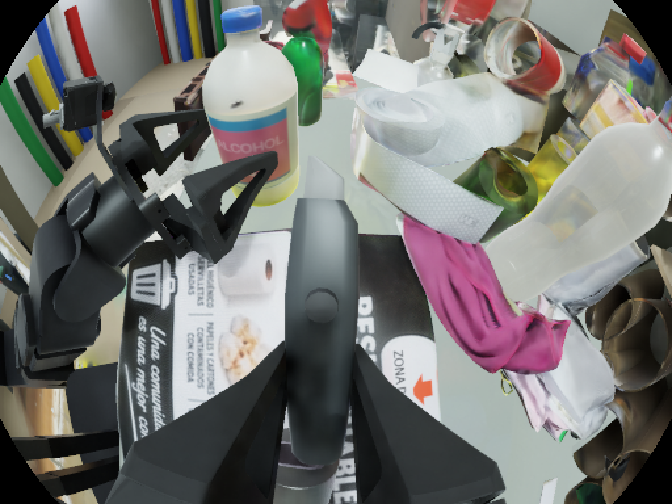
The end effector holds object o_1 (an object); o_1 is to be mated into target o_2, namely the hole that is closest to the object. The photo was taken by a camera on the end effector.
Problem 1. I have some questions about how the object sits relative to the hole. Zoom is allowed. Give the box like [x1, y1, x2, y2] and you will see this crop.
[240, 254, 490, 504]
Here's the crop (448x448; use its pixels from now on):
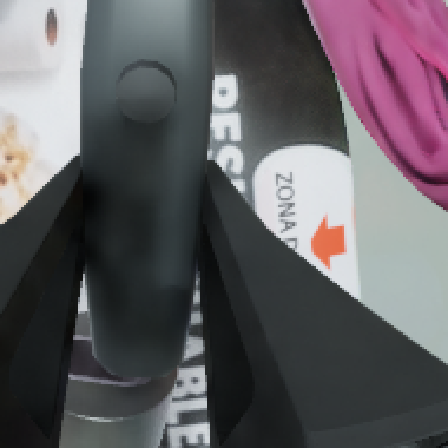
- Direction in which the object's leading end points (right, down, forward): [-0.05, 0.99, 0.09]
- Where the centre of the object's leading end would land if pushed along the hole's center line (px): (136, 378)

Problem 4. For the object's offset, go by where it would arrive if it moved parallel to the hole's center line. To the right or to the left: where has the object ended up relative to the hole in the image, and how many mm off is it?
To the right, 10.8 mm

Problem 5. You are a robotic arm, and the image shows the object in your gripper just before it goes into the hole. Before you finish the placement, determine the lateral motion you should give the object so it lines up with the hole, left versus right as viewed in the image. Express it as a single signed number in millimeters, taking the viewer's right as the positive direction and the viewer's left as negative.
-10.8 mm
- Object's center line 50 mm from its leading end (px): (142, 233)
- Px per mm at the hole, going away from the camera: 2.3

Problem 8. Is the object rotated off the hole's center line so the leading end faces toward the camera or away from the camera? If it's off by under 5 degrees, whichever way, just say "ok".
ok
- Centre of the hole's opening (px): (102, 360)

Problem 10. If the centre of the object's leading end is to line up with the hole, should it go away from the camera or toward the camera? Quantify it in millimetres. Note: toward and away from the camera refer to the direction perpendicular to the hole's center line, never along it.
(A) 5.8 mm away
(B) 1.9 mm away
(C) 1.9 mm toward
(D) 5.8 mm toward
A
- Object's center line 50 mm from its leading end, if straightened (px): (160, 236)
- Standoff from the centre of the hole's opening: 7.0 mm

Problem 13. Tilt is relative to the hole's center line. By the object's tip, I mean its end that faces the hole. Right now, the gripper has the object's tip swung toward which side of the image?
Right

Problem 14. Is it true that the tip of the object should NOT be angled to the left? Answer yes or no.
no
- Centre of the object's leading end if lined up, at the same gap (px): (103, 346)
